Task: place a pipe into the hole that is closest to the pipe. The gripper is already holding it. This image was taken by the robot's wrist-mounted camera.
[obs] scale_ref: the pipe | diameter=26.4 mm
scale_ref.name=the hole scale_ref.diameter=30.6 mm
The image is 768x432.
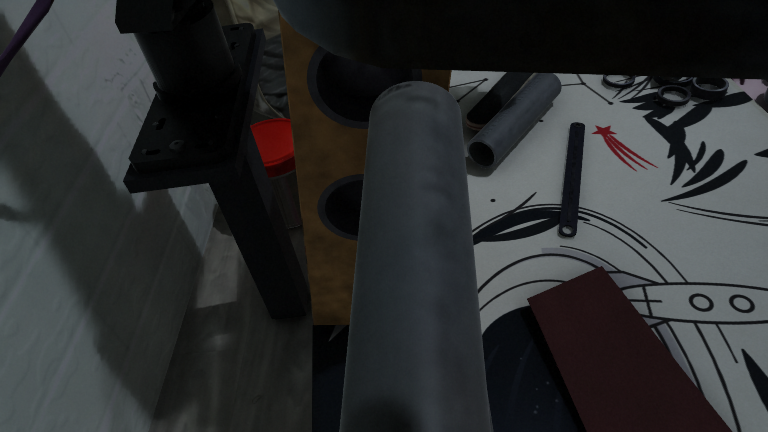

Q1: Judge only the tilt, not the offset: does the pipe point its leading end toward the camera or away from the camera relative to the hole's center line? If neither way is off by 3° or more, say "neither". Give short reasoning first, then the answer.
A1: Leading end at [415, 119]
50 mm back along its center line: [415, 255]
If it were straight, that would be at [431, 249]
The difference has a component of 5.1 px away from the camera
At about 2.92 px/mm, that's 5.1 / 2.92 = 1.7 mm
Its back end leans asin(1.7 / 50) = 2° that way, so its leading end points toward the camera
Answer: neither
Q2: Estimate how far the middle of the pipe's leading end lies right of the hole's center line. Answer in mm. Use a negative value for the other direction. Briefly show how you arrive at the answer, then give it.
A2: Leading end at [415, 119], hole at [364, 81]
Gap along the axis ≈ 21.8 mm
Pushed straight in, it lands at [410, 79]
Its miss has a component of 45.5 px right
Scale that way ≈ 3.15 px/mm
Offset = 45.5 / 3.15 = 14.4 mm
Answer: 14.4
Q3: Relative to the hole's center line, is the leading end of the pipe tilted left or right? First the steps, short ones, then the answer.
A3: Leading end at [415, 119]
50 mm back along its center line: [415, 255]
If it were straight, that would be at [431, 249]
The difference has a component of 16.7 px left
At about 4.45 px/mm, that's 16.7 / 4.45 = 3.8 mm
Its back end leans asin(3.8 / 50) = 4° that way, so its leading end points right
Answer: Right
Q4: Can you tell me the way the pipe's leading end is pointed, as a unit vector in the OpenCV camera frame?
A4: [0.04, -0.73, 0.68]
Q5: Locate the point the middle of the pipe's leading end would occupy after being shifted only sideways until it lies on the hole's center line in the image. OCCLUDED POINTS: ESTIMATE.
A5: [365, 121]
